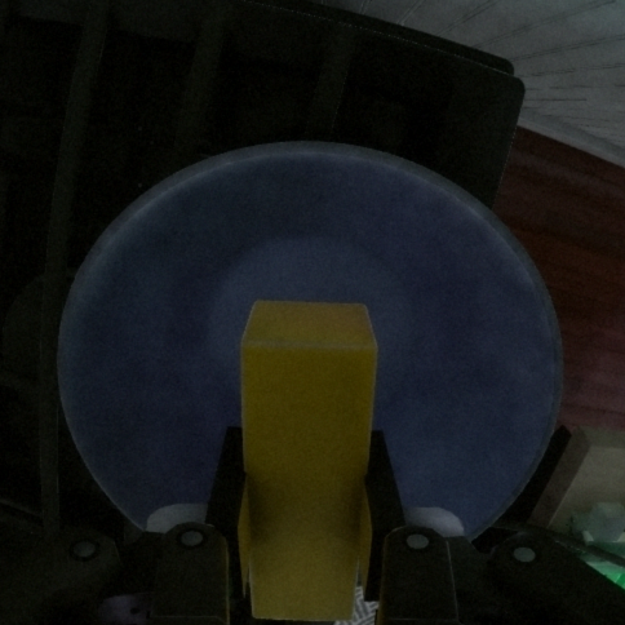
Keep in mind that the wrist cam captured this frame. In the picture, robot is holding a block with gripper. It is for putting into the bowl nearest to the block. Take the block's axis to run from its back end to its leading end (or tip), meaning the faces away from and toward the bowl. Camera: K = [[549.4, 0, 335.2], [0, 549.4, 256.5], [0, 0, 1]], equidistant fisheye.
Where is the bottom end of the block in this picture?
(306, 446)

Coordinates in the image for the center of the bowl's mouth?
(307, 416)

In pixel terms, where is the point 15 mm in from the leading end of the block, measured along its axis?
(304, 480)

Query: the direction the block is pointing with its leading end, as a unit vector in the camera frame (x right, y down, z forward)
[-0.03, -0.23, 0.97]

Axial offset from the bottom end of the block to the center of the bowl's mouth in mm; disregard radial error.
29.8 mm

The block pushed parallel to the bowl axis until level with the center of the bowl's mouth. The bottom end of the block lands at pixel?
(308, 393)

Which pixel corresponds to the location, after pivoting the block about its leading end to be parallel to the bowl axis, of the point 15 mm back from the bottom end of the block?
(305, 481)

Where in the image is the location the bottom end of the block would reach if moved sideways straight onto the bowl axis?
(305, 472)

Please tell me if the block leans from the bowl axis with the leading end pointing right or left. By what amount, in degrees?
0°

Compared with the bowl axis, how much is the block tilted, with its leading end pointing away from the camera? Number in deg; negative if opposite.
1

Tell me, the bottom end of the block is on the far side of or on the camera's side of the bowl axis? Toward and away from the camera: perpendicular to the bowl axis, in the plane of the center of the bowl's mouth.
camera's side

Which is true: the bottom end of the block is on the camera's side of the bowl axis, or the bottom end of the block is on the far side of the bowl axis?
camera's side
